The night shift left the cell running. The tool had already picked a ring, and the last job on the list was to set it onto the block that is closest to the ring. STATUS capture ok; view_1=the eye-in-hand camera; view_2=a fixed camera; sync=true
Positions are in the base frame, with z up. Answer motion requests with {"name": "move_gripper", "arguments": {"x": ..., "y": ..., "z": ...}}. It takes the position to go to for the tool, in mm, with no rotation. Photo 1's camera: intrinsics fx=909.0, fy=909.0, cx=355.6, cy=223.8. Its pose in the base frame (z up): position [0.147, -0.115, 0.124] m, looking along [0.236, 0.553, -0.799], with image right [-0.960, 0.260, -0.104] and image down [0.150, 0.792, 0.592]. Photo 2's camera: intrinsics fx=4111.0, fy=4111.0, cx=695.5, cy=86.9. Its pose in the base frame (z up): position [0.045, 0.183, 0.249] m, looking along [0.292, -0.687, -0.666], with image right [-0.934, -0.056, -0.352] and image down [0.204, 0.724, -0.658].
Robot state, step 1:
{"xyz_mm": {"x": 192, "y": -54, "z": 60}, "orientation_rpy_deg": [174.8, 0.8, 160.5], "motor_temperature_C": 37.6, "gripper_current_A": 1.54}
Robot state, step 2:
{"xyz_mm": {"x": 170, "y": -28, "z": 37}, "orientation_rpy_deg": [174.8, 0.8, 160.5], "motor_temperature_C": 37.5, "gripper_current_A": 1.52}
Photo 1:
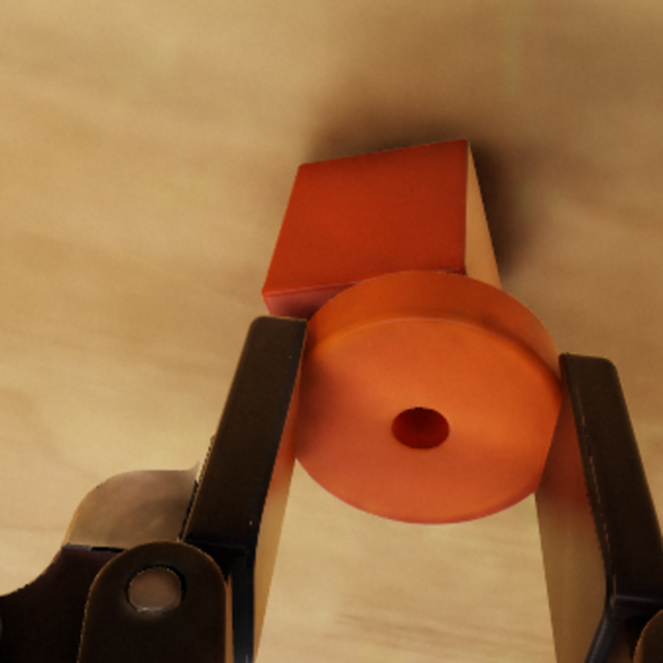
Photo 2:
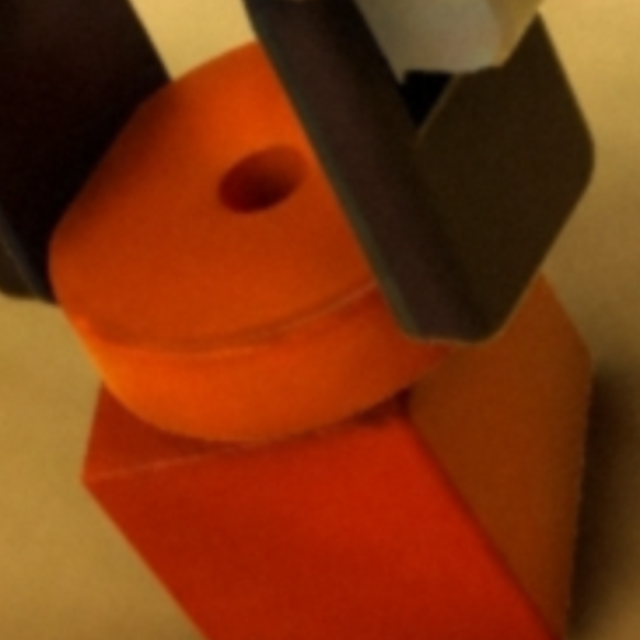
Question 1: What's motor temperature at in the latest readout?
37.5 C
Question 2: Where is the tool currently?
{"x": 170, "y": -28, "z": 37}
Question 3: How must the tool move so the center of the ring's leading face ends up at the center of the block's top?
{"name": "move_gripper", "arguments": {"x": 175, "y": -29, "z": 35}}
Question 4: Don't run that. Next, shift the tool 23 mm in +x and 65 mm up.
{"name": "move_gripper", "arguments": {"x": 193, "y": -28, "z": 102}}
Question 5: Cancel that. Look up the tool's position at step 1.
{"x": 192, "y": -54, "z": 60}
